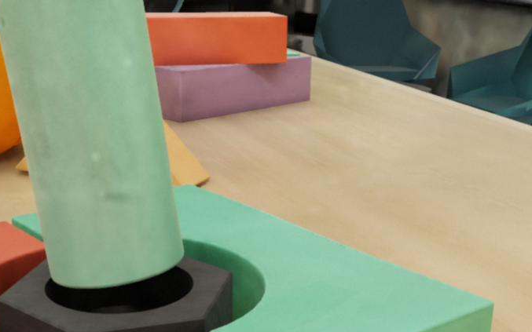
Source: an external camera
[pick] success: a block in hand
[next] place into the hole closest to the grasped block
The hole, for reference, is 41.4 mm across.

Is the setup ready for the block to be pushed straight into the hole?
No. Tilt the block's top 8 deg to the right and 4 deg nearer to the camera, pivoting on its bottom. Then slide it straight in.
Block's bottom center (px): (119, 266)
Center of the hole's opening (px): (120, 283)
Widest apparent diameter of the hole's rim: 149 px
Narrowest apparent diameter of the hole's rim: 55 px
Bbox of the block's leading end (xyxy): [52, 245, 184, 290]
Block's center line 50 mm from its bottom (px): (84, 89)
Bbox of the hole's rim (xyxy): [44, 258, 193, 313]
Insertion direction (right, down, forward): [-0.04, 0.94, 0.34]
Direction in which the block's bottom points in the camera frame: [0.11, 0.94, 0.31]
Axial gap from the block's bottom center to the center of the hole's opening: 0.0056 m
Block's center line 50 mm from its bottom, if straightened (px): (111, 89)
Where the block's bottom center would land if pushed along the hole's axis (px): (119, 284)
